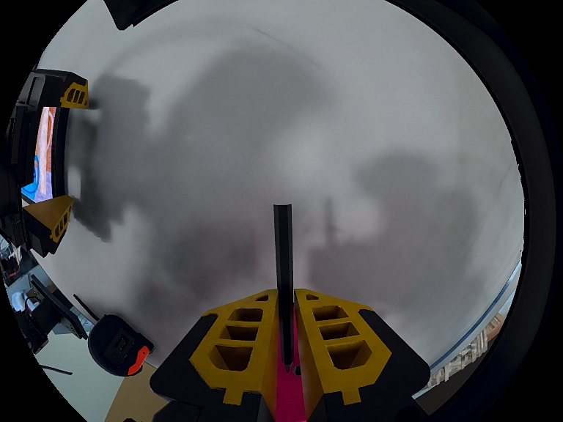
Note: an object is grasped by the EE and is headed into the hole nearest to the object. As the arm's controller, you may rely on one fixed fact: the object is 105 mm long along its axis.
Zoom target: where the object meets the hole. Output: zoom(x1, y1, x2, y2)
zoom(230, 320, 330, 420)
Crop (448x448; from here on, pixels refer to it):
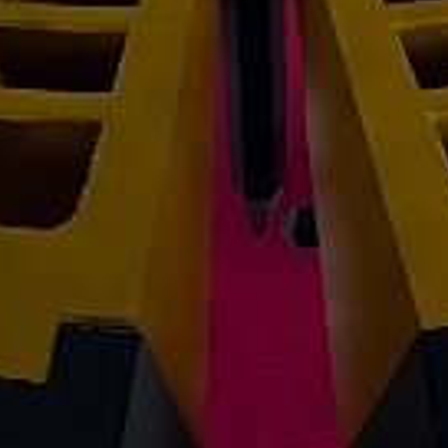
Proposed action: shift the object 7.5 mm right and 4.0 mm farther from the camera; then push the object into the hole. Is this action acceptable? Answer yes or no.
No. Tilt the object's back end 9.3 deg closer to the camera, pivoting on its leading end. Then make that move, and slide it straight in.
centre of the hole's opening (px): [312, 226]
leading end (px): [259, 234]
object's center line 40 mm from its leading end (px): [253, 44]
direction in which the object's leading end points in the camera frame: [0.04, 0.99, 0.14]
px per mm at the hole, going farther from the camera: 5.5
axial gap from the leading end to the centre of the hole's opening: 4.8 mm
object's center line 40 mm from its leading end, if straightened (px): [258, 84]
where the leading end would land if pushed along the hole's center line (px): [259, 247]
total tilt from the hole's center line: 9.4 deg
